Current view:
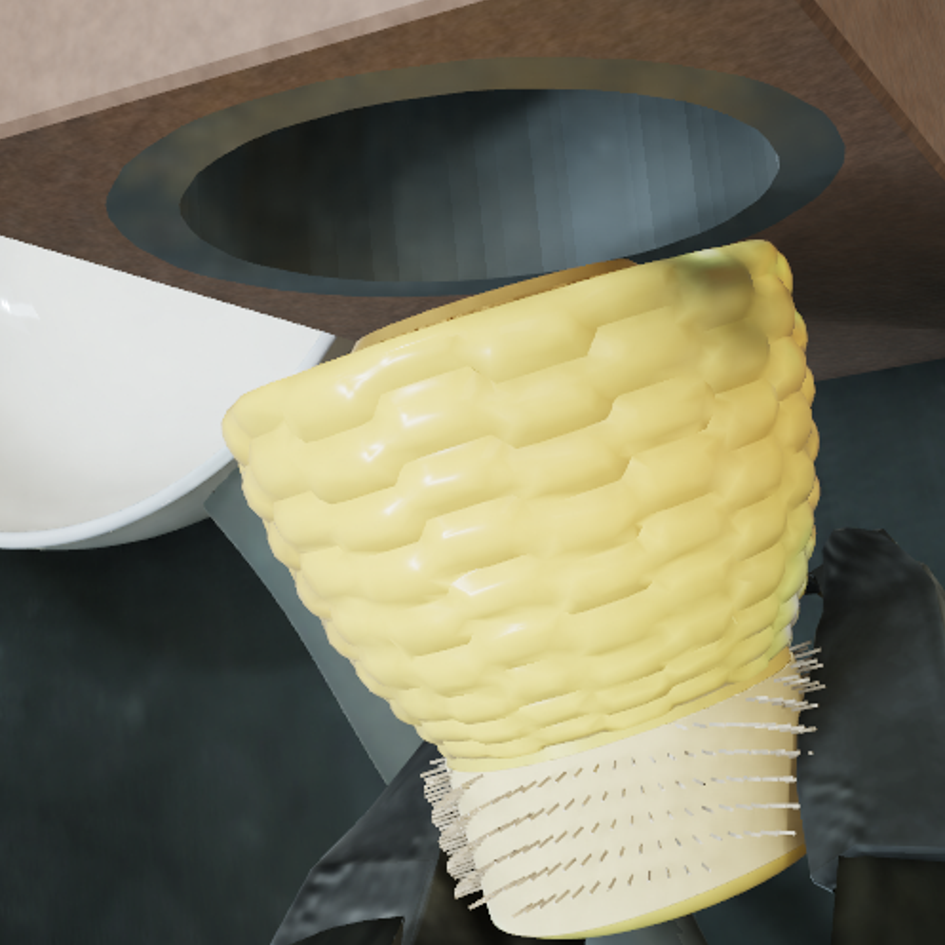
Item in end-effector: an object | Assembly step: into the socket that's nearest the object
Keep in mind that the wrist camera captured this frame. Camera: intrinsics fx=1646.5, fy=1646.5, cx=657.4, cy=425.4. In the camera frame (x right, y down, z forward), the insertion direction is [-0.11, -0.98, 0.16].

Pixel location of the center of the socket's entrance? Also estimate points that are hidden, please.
[486, 201]
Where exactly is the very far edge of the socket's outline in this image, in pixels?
[493, 278]
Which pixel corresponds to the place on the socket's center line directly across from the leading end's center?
[497, 310]
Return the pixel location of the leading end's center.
[493, 301]
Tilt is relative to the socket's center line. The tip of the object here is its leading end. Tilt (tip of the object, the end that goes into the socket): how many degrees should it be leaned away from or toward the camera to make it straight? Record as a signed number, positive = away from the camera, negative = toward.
10°
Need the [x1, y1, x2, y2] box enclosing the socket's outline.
[179, 88, 778, 281]
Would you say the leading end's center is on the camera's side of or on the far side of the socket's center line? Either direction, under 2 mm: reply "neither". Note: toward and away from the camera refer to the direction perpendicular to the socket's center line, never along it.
Camera's side
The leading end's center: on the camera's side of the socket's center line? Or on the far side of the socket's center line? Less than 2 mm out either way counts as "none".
Camera's side
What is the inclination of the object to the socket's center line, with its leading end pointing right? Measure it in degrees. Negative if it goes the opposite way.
-12
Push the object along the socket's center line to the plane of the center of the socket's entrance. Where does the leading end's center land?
[482, 190]
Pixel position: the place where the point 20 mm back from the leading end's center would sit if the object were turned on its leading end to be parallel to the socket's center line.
[523, 594]
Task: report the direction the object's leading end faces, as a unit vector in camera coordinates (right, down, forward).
[-0.30, -0.95, -0.03]
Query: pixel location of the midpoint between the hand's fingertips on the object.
[686, 607]
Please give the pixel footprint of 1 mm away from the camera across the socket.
4.4
